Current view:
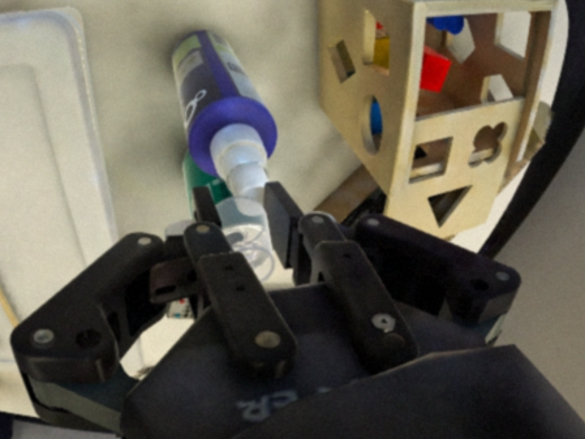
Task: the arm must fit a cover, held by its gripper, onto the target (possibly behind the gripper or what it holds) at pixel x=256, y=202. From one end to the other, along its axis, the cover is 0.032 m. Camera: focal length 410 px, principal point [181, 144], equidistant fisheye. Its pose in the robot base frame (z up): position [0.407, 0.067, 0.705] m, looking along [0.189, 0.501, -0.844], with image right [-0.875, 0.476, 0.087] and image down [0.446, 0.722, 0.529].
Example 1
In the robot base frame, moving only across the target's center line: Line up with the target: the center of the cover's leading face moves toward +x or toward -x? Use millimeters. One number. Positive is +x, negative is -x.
-10
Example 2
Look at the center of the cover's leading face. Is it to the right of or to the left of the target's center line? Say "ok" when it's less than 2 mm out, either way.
left
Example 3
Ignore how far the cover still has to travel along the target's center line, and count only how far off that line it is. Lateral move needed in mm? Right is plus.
11 mm
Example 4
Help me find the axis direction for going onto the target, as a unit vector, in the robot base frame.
[0.00, 0.00, -1.00]
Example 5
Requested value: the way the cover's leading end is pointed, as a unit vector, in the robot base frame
[0.04, 0.18, -0.98]
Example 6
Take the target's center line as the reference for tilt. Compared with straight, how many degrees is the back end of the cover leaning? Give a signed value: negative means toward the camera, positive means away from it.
-11°
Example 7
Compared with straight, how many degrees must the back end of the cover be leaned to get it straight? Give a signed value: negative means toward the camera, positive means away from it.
+11°
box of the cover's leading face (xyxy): [206, 195, 266, 246]
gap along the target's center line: 11 mm
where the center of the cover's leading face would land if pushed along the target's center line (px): [232, 205]
